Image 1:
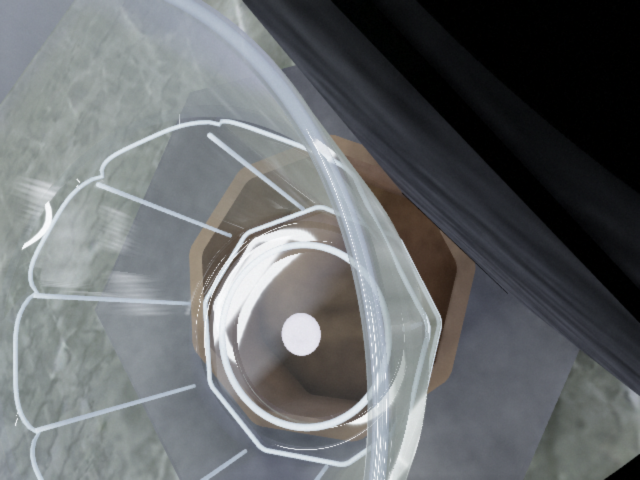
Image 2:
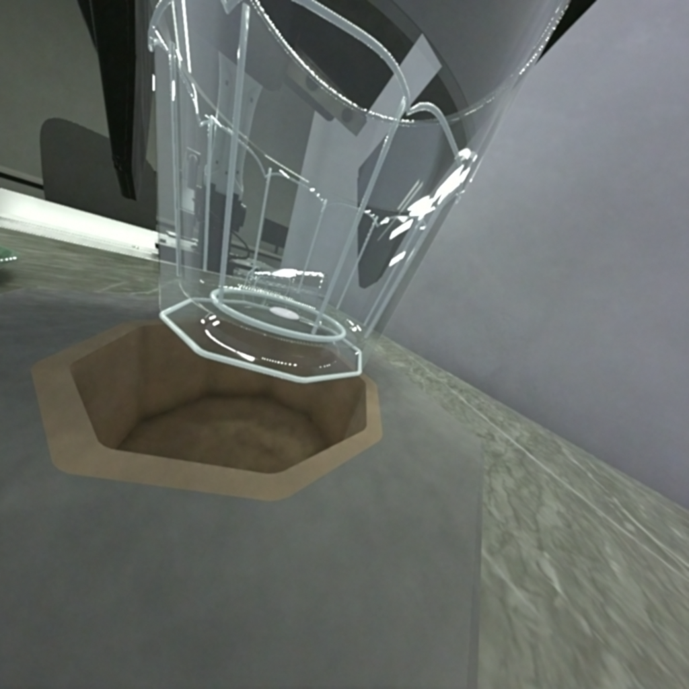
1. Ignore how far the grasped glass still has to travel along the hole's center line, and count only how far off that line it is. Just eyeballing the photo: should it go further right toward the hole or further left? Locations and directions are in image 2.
It should go further left.

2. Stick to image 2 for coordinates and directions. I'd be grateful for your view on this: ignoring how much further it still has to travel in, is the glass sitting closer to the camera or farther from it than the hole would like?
farther

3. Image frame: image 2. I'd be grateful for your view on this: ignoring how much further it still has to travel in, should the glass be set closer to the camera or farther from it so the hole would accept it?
closer

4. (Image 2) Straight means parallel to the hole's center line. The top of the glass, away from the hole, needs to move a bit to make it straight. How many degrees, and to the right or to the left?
2° to the left

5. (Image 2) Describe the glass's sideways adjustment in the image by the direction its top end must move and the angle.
Left, 2°

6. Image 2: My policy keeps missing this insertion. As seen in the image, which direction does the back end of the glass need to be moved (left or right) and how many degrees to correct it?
Left, 2 degrees
